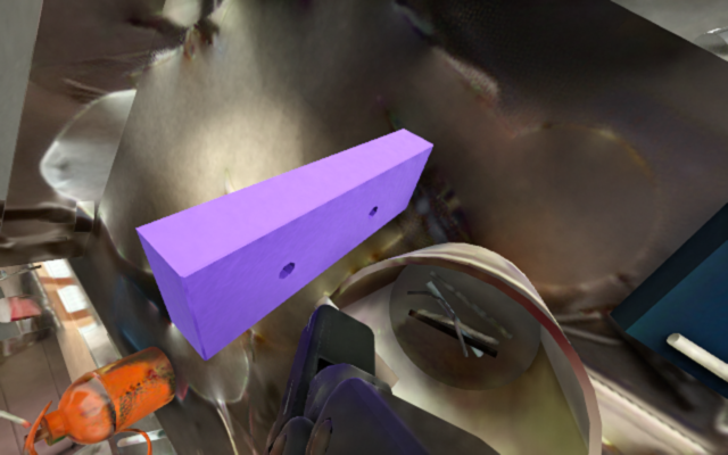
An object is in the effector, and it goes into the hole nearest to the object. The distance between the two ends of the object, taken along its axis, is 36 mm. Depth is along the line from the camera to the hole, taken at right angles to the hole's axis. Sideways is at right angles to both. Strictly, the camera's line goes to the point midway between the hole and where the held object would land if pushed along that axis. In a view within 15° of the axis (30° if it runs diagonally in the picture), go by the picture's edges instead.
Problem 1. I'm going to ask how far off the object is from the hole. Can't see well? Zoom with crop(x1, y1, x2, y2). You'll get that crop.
crop(230, 220, 350, 340)
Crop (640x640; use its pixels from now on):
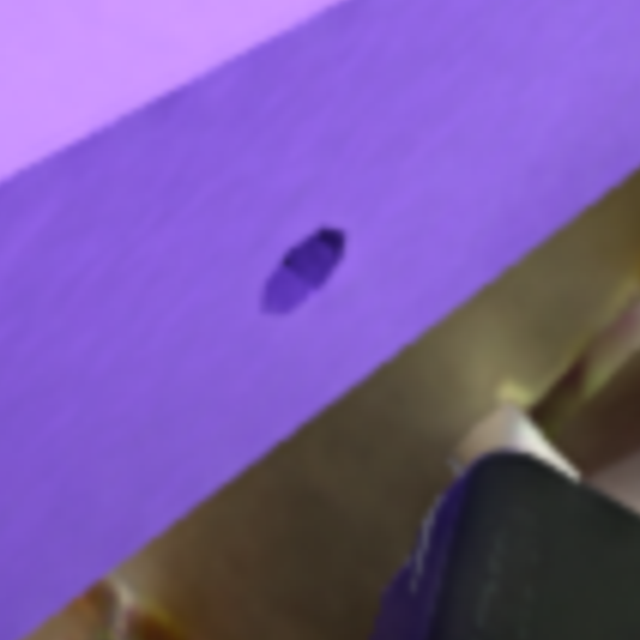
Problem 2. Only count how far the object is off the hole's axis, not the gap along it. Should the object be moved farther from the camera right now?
No
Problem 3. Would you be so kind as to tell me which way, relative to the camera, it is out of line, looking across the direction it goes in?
Away from the camera
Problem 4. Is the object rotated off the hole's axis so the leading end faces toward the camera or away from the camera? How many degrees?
Toward, 5°
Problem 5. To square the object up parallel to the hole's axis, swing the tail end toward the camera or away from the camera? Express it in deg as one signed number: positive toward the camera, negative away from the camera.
+5
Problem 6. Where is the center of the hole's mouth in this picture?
(304, 271)
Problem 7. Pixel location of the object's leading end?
(481, 433)
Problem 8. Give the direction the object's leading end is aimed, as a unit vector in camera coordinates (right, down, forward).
[-0.69, -0.67, 0.29]
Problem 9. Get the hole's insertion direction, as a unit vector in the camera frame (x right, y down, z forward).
[-0.77, -0.55, 0.33]
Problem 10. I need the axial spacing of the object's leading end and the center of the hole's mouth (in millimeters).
17 mm
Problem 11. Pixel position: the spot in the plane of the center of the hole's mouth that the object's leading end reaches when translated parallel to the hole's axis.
(309, 282)
